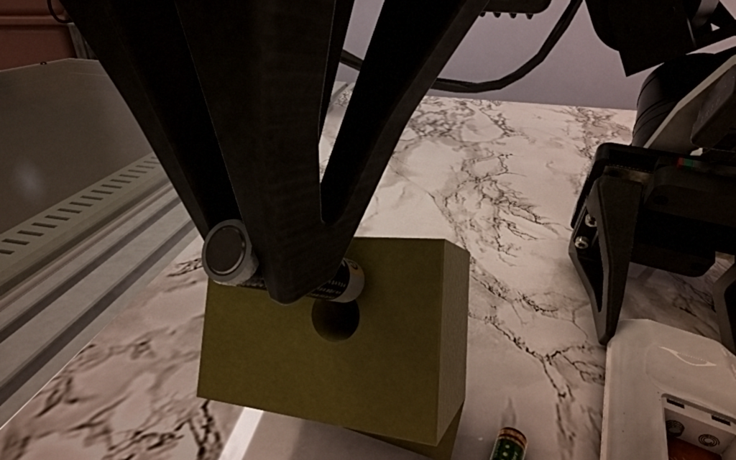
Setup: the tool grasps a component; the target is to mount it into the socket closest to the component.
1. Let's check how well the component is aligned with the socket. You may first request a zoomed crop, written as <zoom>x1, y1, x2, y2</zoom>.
<zoom>230, 170, 430, 370</zoom>
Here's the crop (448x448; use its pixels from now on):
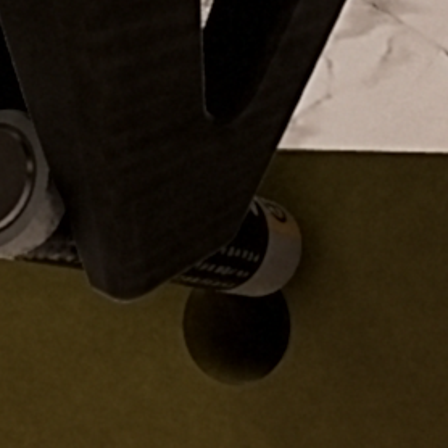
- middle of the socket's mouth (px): (235, 324)
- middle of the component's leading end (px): (263, 249)
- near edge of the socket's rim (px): (290, 321)
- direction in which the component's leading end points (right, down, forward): [0.40, 0.22, 0.89]
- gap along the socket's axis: 2.4 mm
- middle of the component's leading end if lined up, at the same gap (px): (225, 325)
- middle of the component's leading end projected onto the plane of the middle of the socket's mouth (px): (272, 249)
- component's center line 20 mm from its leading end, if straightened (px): (171, 247)
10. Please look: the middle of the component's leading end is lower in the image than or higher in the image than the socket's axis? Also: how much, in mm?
higher, 7.9 mm
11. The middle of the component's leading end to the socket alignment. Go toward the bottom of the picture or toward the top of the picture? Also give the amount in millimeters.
down, 7.9 mm
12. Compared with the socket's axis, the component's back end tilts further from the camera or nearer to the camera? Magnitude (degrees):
further, 2°
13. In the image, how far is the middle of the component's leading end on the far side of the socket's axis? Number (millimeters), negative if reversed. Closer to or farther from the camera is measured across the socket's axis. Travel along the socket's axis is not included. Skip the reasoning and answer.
-5.0
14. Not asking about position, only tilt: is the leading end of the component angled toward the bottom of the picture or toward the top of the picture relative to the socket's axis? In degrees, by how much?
down, 6°
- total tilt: 7°
